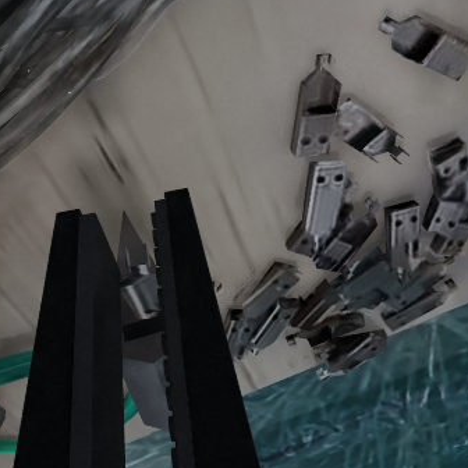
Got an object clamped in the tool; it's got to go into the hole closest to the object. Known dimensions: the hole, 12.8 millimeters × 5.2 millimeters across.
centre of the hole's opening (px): (146, 327)
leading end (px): (161, 306)
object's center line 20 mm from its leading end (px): (148, 280)
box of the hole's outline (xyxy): [122, 312, 171, 342]
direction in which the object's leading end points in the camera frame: [0.14, 0.54, 0.83]
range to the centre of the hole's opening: 15.3 cm
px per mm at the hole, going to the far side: 3.1
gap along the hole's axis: 12 mm
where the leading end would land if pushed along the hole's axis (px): (170, 334)

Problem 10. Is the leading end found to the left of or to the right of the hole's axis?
right

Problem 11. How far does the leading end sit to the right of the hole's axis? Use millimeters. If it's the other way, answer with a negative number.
5

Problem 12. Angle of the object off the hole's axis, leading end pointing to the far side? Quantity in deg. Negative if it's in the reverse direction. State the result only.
20.3

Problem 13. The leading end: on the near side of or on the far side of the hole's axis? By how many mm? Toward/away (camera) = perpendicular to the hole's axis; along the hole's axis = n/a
5 mm to the near side

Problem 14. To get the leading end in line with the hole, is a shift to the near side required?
no

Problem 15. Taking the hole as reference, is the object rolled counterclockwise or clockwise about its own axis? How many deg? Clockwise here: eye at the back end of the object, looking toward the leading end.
6.2° clockwise

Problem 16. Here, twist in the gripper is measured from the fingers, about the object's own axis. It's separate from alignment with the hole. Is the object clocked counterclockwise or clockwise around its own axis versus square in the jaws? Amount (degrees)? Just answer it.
1.2° counterclockwise
